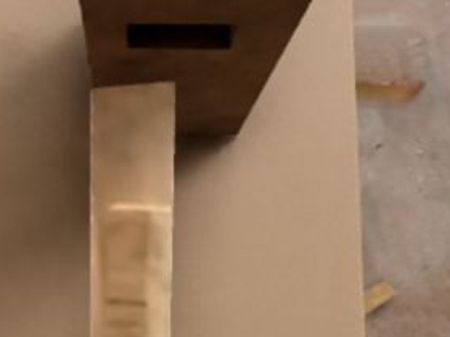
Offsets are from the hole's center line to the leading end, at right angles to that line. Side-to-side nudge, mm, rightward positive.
9 mm
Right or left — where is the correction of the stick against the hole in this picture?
Right
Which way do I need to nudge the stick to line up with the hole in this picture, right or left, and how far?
Right, 9 mm
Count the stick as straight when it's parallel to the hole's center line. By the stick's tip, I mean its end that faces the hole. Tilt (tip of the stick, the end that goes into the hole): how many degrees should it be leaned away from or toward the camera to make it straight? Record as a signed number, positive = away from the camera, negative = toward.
6°
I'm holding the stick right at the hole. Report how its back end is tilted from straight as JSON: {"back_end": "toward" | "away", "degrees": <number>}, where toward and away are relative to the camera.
{"back_end": "away", "degrees": 6}
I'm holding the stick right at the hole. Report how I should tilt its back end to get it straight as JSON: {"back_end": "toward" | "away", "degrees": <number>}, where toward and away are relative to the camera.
{"back_end": "toward", "degrees": 6}
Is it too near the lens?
No
